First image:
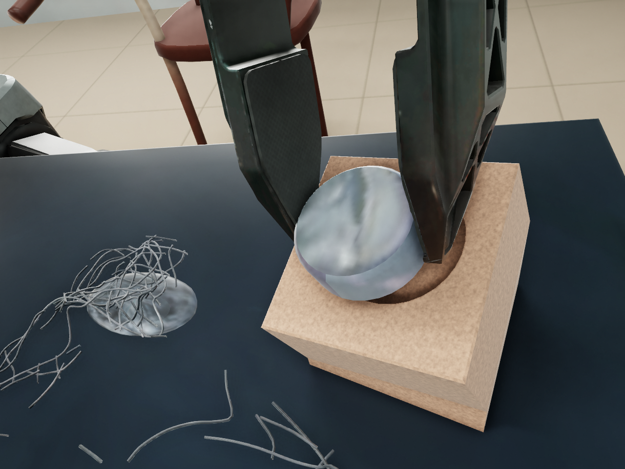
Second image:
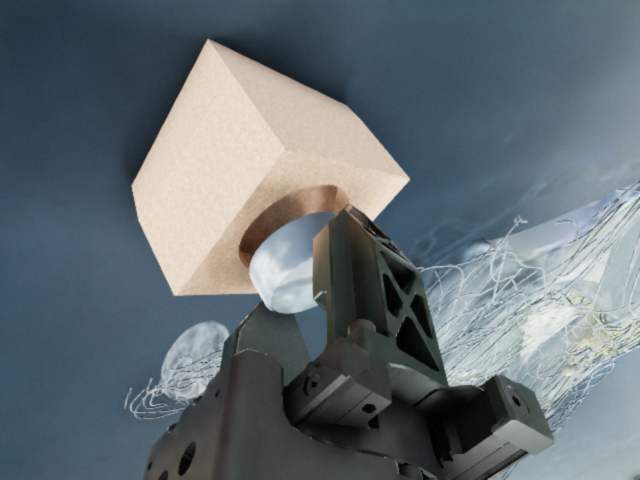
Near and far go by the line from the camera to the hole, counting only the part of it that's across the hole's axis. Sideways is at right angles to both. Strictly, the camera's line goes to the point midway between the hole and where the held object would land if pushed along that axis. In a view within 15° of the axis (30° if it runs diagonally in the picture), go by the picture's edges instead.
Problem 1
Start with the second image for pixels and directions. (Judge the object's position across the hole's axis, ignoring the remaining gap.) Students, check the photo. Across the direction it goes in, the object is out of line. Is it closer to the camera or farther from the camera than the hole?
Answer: Farther

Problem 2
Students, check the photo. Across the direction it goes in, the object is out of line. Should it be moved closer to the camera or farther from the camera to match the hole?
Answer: Closer

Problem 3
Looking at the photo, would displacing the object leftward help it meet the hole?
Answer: No
